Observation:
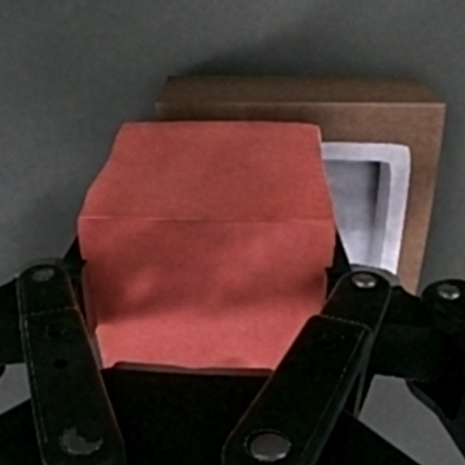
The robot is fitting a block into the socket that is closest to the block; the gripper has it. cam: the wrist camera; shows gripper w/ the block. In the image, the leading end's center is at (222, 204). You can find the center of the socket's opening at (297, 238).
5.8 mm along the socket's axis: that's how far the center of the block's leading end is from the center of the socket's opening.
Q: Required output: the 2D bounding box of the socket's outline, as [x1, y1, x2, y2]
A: [204, 159, 394, 305]
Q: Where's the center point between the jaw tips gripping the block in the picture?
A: (216, 242)
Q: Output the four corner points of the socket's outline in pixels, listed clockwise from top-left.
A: (204, 159), (394, 159), (375, 301), (208, 305)
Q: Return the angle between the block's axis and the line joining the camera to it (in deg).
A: 30°
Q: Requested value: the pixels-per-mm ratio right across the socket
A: 2.7
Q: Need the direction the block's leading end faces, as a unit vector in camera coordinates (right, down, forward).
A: [0.01, -0.36, 0.93]
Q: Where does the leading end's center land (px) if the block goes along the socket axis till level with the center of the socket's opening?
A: (222, 196)
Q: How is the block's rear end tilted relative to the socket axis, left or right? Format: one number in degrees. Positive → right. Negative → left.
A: -1
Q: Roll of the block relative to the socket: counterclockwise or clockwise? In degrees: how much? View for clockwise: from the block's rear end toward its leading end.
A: 0°
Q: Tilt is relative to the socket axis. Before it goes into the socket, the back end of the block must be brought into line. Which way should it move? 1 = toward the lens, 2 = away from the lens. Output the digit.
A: 1
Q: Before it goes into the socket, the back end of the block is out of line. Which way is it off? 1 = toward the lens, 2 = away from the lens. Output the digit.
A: 2
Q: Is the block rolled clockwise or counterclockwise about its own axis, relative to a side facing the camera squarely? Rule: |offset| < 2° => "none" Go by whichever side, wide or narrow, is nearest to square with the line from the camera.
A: counterclockwise
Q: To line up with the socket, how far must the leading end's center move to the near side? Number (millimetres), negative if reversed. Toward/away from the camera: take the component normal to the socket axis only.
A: -19.7
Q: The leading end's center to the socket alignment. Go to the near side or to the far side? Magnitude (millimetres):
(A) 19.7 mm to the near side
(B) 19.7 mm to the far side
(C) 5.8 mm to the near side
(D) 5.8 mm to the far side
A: B
